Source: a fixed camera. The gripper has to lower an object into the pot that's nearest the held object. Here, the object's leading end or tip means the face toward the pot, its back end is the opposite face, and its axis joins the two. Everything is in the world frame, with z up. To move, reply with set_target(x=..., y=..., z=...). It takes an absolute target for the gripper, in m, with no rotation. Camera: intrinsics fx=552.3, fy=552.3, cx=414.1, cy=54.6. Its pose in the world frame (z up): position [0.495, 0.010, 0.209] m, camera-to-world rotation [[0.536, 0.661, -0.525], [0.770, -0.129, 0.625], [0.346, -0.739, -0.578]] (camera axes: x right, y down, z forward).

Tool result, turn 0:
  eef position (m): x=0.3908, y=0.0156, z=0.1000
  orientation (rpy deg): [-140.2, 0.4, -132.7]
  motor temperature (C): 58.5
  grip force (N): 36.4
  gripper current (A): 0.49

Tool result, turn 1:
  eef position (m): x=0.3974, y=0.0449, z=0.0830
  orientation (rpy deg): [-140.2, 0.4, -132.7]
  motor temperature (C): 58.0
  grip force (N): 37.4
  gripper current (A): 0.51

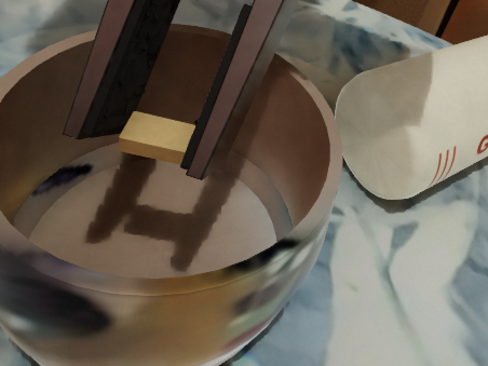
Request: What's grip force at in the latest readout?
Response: 37.4 N
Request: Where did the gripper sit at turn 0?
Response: x=0.3908, y=0.0156, z=0.1000
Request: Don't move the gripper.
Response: set_target(x=0.3974, y=0.0449, z=0.0830)
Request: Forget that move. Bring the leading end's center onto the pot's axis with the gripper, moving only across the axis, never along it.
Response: set_target(x=0.3928, y=0.0507, z=0.0830)
